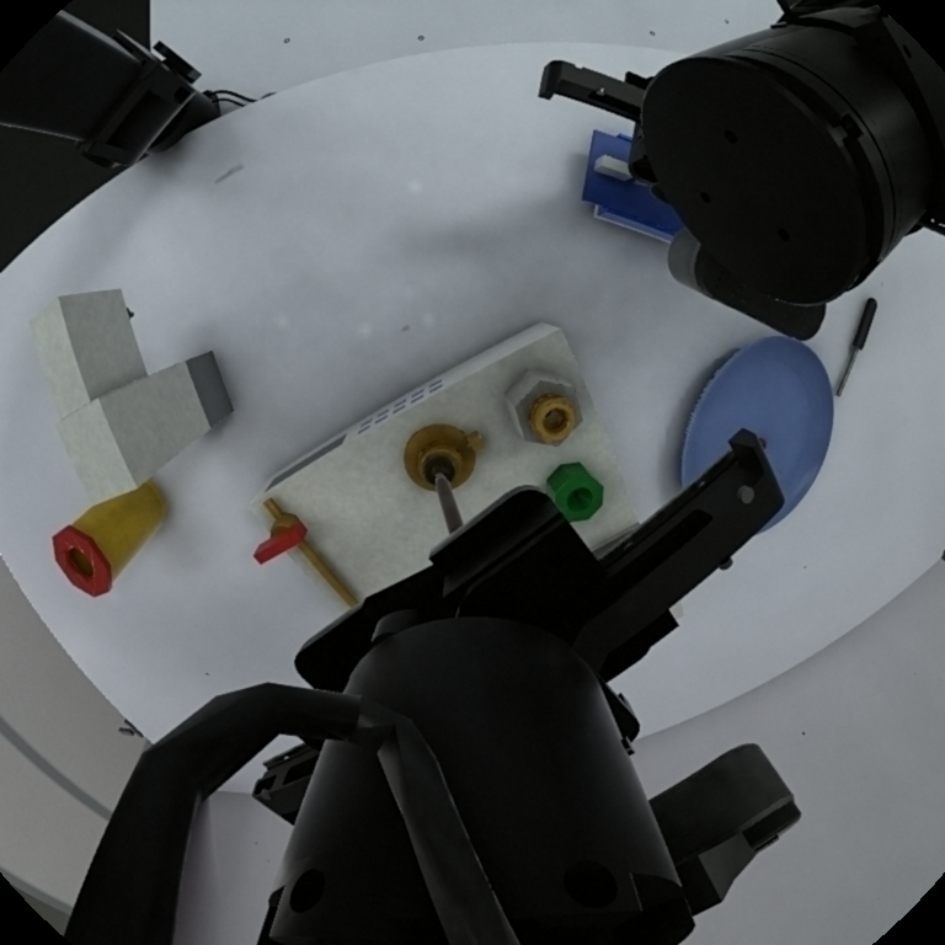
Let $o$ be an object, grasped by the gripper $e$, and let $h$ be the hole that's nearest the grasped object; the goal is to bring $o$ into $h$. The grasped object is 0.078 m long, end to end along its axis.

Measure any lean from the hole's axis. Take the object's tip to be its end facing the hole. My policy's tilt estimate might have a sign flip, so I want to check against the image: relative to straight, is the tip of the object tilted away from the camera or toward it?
The tip is tilted toward the camera.
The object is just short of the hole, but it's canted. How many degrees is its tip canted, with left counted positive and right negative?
+6.0°
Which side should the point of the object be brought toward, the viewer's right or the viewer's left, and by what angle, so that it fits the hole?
The viewer's right, 6.0°
